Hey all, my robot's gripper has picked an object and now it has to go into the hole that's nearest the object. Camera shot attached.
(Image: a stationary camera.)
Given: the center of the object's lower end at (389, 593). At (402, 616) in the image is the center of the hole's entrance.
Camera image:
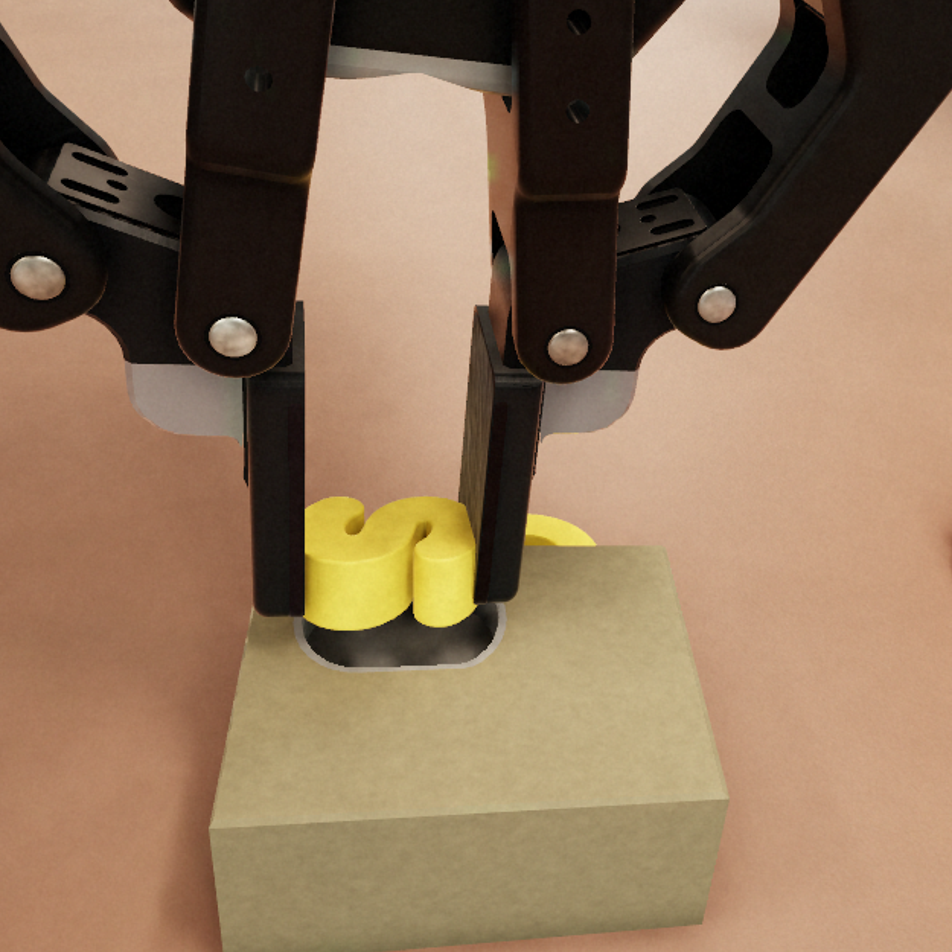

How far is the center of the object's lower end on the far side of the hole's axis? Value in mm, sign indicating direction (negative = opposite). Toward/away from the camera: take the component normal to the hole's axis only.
2.0
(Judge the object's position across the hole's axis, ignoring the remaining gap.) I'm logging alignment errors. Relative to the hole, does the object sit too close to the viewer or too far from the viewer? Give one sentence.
It sits too far from the viewer.
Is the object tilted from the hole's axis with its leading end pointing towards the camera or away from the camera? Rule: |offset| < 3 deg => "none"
towards
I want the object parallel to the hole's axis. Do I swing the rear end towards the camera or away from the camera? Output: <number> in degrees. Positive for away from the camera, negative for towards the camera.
-8.5
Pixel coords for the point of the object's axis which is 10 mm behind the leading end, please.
(388, 531)
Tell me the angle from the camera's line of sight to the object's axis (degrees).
59.0 deg
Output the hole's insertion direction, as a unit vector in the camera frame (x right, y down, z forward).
[-0.15, 0.84, 0.52]
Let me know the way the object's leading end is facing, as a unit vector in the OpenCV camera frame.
[-0.11, 0.91, 0.40]
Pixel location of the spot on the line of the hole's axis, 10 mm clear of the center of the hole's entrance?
(402, 560)
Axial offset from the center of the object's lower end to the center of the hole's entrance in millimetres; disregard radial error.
2.6 mm
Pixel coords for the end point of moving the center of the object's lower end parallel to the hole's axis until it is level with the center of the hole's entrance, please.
(389, 607)
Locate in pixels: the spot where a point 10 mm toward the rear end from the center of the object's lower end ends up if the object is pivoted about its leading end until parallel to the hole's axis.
(389, 537)
